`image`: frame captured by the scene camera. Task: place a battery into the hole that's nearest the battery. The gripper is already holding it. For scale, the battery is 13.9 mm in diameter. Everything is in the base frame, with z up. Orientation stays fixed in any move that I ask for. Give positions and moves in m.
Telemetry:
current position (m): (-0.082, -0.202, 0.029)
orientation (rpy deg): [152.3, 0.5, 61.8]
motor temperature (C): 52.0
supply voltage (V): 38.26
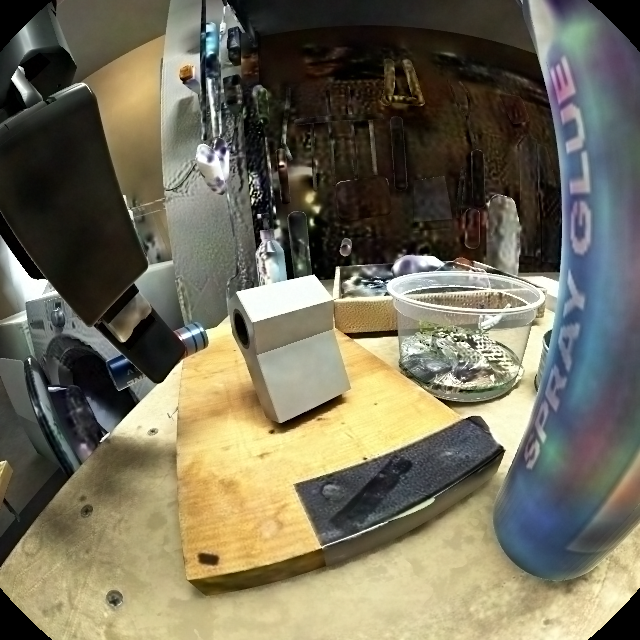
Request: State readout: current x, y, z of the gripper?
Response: (-0.082, -0.202, 0.029)
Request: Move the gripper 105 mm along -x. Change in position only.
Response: (-0.105, 0.000, 0.000)
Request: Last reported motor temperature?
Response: 52.0 C
